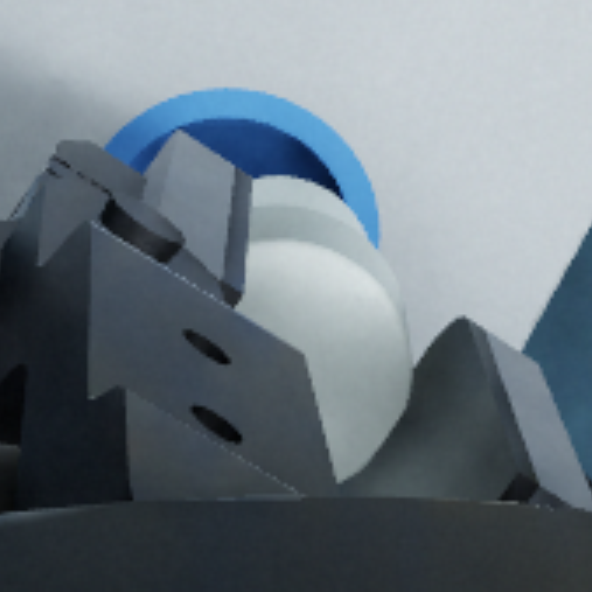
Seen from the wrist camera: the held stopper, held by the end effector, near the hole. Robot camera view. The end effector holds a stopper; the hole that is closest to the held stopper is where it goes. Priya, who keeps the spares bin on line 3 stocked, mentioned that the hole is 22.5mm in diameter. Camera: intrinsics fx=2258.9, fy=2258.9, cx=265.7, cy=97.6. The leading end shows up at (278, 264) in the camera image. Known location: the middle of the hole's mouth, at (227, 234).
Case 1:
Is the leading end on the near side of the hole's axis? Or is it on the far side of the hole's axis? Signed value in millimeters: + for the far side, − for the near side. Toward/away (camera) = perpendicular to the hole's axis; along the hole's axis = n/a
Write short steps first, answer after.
Leading end at (278, 264), hole at (227, 234)
Gap along the axis ≈ 9.3 mm
Pushed straight in, it lands at (278, 230)
Its miss has a component of 6.9 px to the near side
Scale that way ≈ 10.25 px/mm
Offset = 6.9 / 10.25 = 0.7 mm
So: -0.7
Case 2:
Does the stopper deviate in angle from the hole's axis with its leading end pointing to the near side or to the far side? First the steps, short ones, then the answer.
If it were straight, the stopper would be seen about 20° from end-on
It's seen about 16° from end-on
Its rear end leans 20 - 16 = 4° to the near side, so its leading end points to the far side
So: far side
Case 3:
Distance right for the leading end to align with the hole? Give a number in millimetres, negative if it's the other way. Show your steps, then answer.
Leading end at (278, 264), hole at (227, 234)
Gap along the axis ≈ 9.3 mm
Pushed straight in, it lands at (278, 230)
Its miss has a component of 50.4 px right
Scale that way ≈ 10.83 px/mm
Offset = 50.4 / 10.83 = 4.7 mm
So: -4.7
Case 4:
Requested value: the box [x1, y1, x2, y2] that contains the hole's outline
[105, 117, 350, 348]
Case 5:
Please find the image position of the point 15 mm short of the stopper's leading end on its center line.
(277, 314)
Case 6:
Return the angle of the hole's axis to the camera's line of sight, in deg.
19
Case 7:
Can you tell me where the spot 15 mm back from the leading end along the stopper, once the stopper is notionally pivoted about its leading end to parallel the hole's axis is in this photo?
(277, 327)
